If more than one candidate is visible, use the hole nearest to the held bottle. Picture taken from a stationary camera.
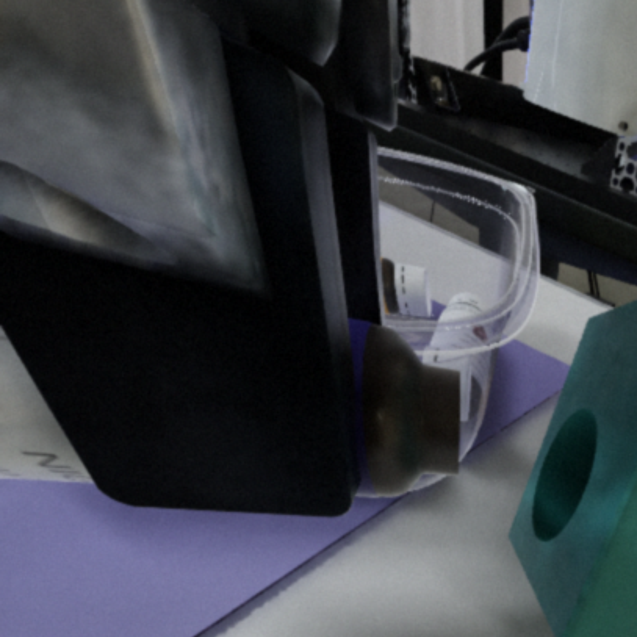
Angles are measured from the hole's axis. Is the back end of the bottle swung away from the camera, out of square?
Yes
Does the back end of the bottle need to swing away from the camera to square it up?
No
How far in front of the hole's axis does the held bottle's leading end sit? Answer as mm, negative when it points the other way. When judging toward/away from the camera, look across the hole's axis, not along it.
0.7
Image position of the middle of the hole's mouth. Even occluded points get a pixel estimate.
(560, 475)
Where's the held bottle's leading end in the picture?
(458, 425)
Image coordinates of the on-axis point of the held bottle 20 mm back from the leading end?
(305, 406)
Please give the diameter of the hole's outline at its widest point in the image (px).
140 px
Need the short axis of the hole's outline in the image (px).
48 px
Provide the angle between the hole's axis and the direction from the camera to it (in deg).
70 deg
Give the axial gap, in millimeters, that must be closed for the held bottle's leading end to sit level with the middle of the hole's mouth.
19.1 mm
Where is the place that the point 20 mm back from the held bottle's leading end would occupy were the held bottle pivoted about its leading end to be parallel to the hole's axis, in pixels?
(305, 365)
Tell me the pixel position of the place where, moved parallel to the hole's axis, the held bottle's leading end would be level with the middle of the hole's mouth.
(565, 466)
